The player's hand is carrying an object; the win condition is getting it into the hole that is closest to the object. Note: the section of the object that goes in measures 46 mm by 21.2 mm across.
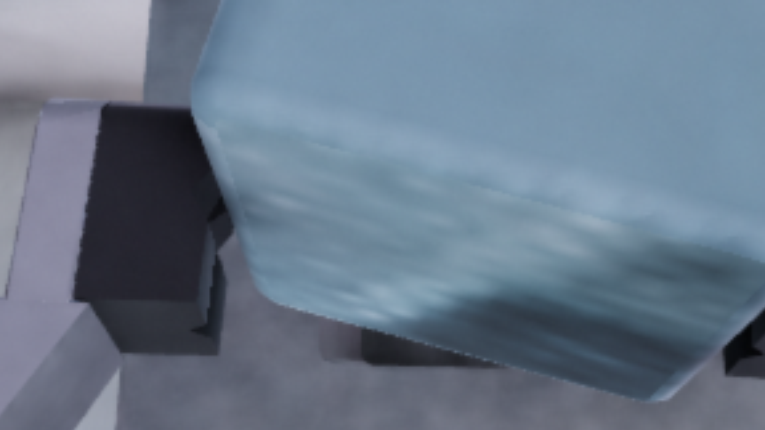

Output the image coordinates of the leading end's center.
[482, 262]
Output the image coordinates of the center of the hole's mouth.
[501, 278]
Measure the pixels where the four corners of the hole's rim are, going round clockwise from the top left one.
[325, 187], [684, 193], [685, 372], [316, 364]
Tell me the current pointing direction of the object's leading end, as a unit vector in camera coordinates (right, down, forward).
[-0.06, 0.41, 0.91]
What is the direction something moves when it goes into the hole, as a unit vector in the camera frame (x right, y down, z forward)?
[0.06, 0.24, 0.97]
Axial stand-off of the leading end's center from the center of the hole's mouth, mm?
Can't tell exactly when looking along the axis: probably 26 to 47 mm. A look from the side would help.
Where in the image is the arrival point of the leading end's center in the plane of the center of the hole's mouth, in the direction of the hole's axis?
[498, 280]
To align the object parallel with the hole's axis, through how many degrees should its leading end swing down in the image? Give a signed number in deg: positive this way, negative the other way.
-10
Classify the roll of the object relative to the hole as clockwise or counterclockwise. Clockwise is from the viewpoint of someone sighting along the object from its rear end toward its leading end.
clockwise
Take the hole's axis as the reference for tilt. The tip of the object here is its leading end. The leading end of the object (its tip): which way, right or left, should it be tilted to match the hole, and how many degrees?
Right, 6°
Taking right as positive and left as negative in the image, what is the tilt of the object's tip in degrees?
-6°
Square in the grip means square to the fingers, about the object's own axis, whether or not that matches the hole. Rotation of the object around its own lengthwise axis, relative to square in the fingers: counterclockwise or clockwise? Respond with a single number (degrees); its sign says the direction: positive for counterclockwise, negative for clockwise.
-13
